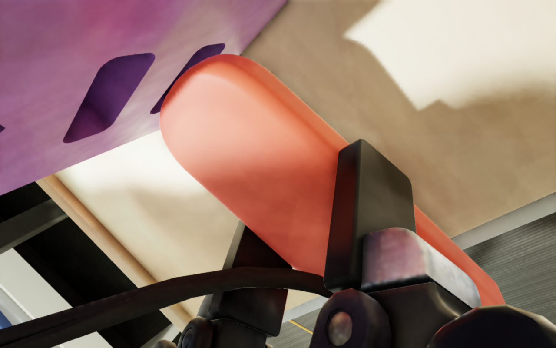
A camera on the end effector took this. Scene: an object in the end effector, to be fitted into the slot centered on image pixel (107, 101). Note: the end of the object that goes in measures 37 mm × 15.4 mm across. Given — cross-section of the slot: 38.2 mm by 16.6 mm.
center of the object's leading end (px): (179,82)
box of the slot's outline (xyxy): [64, 52, 155, 142]
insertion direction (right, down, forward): [-0.60, -0.79, -0.10]
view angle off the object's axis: 79°
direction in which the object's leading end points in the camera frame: [-0.73, -0.65, -0.22]
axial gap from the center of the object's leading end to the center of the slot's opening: 7.8 mm
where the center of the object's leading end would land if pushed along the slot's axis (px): (161,59)
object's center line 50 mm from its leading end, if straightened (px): (288,223)

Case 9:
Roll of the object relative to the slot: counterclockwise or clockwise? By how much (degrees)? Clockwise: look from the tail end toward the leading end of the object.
clockwise, 5°

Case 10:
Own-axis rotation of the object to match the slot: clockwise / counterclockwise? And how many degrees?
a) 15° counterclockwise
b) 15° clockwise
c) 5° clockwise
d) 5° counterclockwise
d

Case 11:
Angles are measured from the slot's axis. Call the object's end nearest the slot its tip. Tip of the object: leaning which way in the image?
Left

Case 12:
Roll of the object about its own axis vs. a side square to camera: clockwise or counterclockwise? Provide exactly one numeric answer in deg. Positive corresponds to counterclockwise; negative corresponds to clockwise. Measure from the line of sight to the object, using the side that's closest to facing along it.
33

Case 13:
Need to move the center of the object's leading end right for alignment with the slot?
no

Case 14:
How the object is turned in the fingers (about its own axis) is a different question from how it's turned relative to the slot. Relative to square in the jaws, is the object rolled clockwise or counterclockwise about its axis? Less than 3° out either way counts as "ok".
clockwise

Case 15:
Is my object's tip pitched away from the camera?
No.
